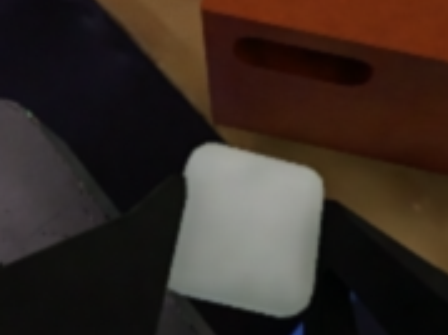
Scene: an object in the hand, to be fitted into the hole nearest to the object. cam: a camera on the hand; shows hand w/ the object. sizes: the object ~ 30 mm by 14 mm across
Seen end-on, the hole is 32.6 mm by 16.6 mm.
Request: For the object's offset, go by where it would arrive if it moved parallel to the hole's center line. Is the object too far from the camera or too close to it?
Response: Too far from the camera, by 3 mm.
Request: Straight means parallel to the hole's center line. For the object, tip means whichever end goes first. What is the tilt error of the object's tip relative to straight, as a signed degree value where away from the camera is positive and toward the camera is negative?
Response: +11°
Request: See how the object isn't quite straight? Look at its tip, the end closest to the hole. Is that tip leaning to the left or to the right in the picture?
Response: Left
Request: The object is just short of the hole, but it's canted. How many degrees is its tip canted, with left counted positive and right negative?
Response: +2°
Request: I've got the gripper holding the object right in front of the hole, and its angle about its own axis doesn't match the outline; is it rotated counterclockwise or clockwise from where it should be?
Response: It's rotated 9° clockwise from where it should be.
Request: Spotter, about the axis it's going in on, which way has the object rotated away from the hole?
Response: Clockwise
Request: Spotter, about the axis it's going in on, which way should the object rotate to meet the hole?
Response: Counterclockwise
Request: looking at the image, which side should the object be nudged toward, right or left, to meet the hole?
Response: right
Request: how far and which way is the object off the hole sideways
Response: 5 mm left
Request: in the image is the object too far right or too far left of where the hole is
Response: too far left
